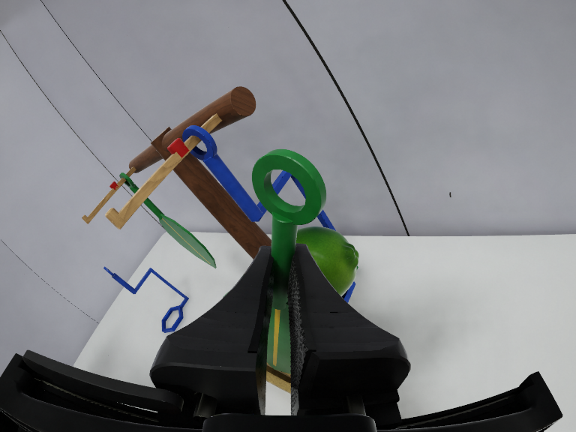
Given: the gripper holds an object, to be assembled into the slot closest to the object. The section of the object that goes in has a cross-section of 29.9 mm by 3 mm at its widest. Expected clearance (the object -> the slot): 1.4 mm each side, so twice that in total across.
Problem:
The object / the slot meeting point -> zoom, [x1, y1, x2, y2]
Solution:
[200, 310, 300, 410]
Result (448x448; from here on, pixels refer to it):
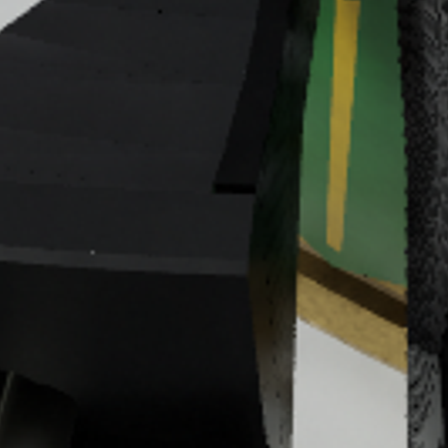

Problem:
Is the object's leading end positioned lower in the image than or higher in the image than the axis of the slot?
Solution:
higher

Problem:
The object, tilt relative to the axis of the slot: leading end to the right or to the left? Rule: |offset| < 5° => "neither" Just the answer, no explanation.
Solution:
neither

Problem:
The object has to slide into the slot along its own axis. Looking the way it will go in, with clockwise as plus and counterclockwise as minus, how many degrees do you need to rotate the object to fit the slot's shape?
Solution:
-4°

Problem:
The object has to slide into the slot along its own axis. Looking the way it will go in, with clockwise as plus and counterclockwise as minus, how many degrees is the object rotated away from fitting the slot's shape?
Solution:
+4°

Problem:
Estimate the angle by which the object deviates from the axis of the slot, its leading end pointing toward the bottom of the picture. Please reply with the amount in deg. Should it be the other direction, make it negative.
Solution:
12

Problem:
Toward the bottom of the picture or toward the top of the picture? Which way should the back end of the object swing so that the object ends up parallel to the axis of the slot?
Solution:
down

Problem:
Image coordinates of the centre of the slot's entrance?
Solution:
(335, 276)

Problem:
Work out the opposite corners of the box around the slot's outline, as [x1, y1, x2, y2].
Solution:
[252, 222, 419, 329]

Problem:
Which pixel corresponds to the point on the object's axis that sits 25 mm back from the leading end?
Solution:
(339, 218)

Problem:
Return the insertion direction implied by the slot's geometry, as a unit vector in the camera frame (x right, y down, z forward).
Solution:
[-0.04, 0.59, 0.81]

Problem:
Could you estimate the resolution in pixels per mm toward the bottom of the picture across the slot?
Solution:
5.0

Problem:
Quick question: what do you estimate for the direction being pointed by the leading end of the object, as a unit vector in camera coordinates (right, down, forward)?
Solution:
[-0.06, 0.74, 0.67]

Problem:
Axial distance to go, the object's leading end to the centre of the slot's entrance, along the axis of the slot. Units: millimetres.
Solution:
Unclear from nearly end-on: probably 2 to 28 mm. A side view would settle it.

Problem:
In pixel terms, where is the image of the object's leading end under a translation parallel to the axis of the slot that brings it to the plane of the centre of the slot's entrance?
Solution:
(337, 264)

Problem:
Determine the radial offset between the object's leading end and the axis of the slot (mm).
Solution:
2.5
